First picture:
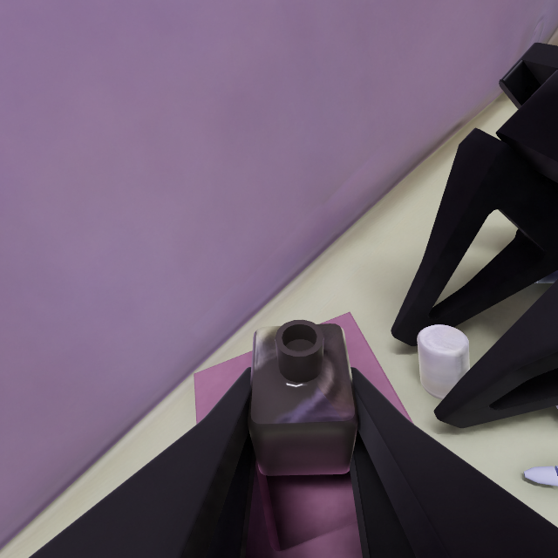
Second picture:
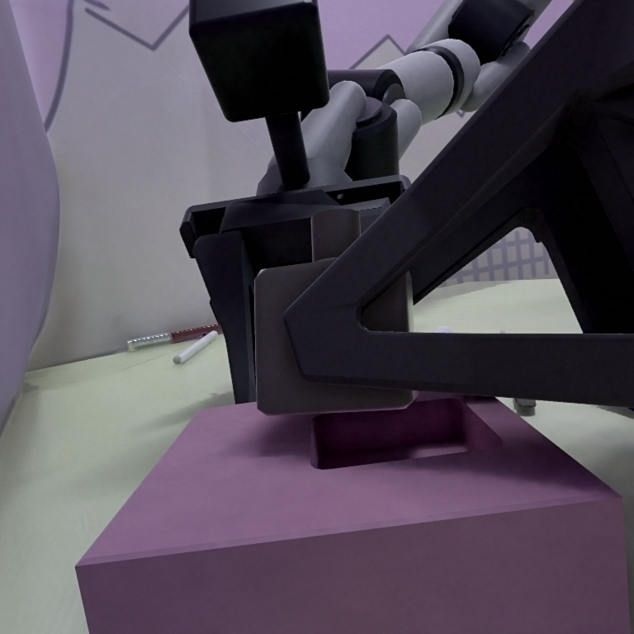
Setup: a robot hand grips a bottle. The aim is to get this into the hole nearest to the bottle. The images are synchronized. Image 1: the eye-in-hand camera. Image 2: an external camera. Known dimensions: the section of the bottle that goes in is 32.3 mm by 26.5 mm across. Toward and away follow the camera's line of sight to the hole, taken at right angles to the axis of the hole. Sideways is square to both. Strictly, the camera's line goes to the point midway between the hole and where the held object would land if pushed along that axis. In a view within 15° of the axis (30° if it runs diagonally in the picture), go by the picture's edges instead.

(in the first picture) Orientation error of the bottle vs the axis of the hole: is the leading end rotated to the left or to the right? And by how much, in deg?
left, 14 degrees

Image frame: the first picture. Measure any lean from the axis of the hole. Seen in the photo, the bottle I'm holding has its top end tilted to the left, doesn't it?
No

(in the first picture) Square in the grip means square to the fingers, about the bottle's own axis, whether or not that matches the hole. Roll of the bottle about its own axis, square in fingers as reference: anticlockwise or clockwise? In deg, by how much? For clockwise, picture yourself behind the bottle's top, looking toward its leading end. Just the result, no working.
anticlockwise, 1 degree

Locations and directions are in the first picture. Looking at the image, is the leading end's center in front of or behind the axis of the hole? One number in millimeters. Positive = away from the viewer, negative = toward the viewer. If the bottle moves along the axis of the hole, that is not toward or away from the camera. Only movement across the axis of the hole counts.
9.4

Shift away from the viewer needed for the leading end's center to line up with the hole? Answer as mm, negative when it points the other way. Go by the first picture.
-9.4

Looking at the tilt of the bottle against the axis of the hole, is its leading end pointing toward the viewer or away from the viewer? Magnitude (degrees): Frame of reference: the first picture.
away, 7 degrees

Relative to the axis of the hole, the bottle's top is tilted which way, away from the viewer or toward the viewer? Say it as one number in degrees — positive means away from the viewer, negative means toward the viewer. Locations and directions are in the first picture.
-7

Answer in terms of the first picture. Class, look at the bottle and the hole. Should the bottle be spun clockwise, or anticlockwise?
anticlockwise

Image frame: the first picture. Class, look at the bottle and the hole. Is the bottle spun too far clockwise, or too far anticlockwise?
clockwise
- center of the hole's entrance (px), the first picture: (306,465)
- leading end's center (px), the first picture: (302,423)
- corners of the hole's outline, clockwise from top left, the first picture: (249,429), (334,396), (381,512), (271,555)
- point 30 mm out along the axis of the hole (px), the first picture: (276,416)
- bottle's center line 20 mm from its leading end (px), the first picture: (303,387)
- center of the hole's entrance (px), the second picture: (395,428)
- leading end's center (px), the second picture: (343,408)
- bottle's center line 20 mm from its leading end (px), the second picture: (336,318)
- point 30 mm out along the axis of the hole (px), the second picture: (378,289)
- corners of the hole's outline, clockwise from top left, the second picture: (311,415), (458,396), (509,446), (309,471)
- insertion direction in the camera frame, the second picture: [0.14, 0.98, 0.12]
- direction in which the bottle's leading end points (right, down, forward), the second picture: [0.07, 0.99, -0.14]
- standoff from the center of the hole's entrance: 4.9 mm
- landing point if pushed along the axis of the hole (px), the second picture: (346,429)
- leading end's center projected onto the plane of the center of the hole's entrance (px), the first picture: (306,430)

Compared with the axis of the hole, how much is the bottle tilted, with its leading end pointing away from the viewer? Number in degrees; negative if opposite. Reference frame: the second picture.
-15

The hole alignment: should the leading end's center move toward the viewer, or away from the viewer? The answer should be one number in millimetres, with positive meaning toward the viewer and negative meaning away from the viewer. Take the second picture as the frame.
2.3
